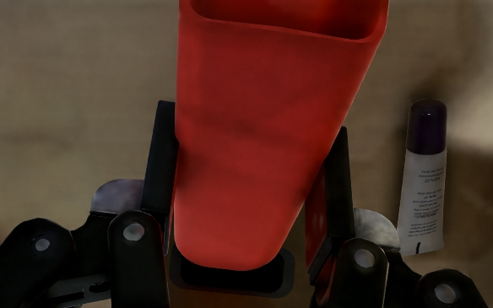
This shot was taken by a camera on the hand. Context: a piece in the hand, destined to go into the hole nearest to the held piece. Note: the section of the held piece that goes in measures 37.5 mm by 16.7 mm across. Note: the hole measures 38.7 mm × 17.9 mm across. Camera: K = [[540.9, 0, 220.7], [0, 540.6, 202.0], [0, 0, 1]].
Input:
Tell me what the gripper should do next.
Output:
Shift the piece 4.8 mm right and 2.0 mm closer to the camera. Then push it straight in.
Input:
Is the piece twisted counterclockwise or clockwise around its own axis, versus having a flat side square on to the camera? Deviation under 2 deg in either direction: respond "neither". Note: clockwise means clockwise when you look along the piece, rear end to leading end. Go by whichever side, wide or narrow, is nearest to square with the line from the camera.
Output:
counterclockwise
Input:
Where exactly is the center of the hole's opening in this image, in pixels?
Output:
(233, 267)
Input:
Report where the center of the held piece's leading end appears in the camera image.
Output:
(223, 253)
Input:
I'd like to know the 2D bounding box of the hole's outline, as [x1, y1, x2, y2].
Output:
[180, 242, 284, 292]
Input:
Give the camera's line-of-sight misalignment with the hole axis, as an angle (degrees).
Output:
28.6
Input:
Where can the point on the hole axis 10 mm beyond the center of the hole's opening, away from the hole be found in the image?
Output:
(236, 254)
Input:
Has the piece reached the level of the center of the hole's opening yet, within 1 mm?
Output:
no
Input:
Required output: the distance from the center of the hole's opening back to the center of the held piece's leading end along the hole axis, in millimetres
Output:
4.7
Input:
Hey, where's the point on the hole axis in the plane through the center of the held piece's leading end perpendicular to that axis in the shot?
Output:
(234, 261)
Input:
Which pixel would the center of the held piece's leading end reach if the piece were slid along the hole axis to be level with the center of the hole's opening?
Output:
(222, 259)
